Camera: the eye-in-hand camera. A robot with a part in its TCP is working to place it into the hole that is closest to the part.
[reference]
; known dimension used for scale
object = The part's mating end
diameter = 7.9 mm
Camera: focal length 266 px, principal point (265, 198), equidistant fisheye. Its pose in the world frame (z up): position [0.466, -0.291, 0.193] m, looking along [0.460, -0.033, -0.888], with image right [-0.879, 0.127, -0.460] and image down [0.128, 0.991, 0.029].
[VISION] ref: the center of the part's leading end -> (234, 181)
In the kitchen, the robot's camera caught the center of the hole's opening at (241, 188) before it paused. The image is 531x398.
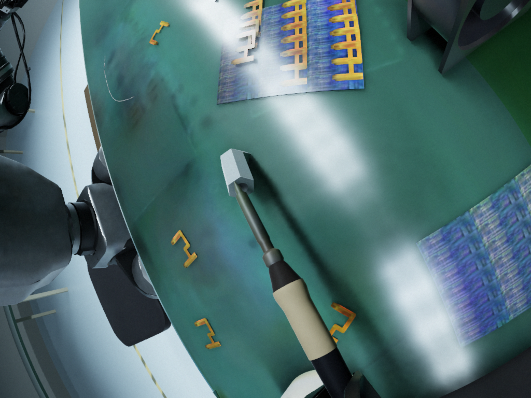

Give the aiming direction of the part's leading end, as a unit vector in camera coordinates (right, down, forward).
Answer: [-0.43, -0.79, 0.43]

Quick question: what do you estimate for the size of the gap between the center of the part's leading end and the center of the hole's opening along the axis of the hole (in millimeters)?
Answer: 0.9 mm

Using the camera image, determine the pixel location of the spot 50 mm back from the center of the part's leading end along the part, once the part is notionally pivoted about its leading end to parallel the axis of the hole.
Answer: (252, 237)

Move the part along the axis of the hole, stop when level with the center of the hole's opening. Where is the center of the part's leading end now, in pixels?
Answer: (234, 181)

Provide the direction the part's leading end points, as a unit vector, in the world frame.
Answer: [0.48, -0.86, -0.20]

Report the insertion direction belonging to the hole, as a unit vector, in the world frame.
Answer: [0.48, -0.71, -0.51]

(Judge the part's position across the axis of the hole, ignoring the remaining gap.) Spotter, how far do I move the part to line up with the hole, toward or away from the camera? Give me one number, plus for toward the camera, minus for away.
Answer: -8.3 mm

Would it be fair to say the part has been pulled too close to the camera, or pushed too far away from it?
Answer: pulled

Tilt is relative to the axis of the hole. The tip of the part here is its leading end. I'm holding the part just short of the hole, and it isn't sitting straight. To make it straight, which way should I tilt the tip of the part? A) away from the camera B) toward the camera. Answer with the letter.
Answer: A

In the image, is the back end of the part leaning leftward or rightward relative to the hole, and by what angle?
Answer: Rightward, 8°

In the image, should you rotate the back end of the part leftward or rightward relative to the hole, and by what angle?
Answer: Leftward, 8°

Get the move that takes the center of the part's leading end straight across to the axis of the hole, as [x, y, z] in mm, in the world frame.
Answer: [-0.5, 5.0, -7.4]

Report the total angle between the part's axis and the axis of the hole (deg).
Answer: 20°
